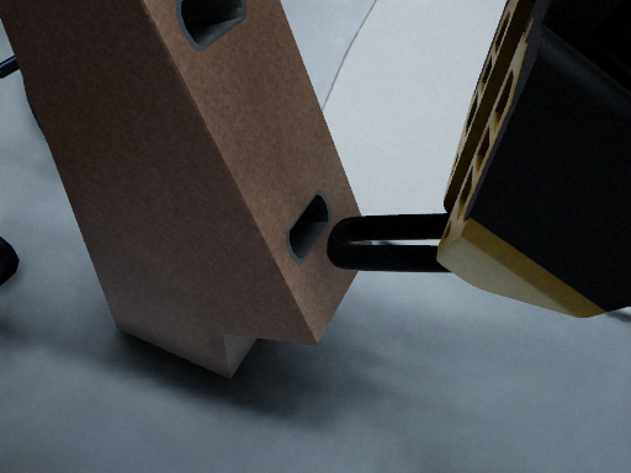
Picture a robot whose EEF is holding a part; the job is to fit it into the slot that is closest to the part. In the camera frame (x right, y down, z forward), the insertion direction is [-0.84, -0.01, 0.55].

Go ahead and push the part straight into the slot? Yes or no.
No. Swing the part's tail end 16 degrees nearer to the camera, pivoting on its leading end. Move the part 5.0 mm toward the top of the picture and 3.8 mm nearer to the camera. Then slide it straight in.
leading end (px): (328, 243)
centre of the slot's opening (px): (309, 226)
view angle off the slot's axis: 56 degrees
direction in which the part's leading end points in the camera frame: [-0.96, 0.01, 0.29]
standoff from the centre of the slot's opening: 4.2 mm
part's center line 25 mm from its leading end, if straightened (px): (404, 244)
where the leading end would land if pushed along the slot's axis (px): (316, 242)
